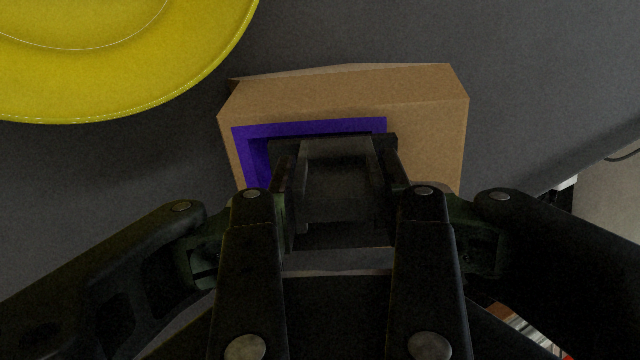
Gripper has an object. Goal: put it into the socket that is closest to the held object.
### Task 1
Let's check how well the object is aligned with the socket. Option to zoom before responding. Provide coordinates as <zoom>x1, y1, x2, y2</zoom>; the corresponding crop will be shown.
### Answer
<zoom>110, 20, 450, 360</zoom>
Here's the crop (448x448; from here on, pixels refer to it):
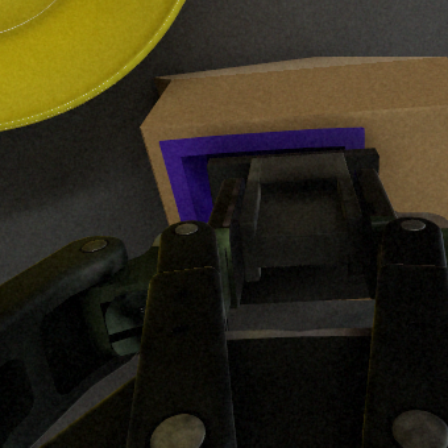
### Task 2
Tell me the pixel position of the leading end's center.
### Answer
x=297, y=230
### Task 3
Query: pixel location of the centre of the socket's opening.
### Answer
x=271, y=221
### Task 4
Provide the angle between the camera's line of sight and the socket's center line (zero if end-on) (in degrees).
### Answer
37.0
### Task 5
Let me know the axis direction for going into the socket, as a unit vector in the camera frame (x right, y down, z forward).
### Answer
[0.08, -0.58, 0.81]
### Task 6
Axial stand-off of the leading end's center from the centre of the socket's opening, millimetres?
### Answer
11 mm
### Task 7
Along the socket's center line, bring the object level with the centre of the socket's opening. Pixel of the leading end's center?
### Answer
x=298, y=213
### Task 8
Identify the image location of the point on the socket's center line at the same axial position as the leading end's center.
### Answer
x=269, y=238
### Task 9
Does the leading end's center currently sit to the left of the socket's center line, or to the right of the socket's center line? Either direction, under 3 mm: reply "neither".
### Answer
Right
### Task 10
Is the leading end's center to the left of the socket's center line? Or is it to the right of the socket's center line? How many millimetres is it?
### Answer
10 mm right
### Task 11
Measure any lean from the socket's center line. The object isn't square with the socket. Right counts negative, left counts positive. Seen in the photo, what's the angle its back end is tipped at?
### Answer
-2.4°
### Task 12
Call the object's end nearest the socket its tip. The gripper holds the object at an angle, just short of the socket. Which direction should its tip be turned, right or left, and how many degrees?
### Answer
Right, 2.4 degrees
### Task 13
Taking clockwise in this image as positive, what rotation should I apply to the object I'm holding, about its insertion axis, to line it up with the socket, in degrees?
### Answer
-1.8°
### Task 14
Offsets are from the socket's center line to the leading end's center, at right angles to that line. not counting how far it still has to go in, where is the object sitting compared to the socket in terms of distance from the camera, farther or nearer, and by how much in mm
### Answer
nearer, 5 mm
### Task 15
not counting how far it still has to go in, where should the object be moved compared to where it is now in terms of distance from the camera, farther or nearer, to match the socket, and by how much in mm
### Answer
farther, 5 mm
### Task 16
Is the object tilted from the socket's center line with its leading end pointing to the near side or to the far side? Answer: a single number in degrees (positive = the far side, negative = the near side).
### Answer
11.1
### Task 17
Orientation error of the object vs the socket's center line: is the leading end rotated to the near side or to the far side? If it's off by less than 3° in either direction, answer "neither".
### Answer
Far side
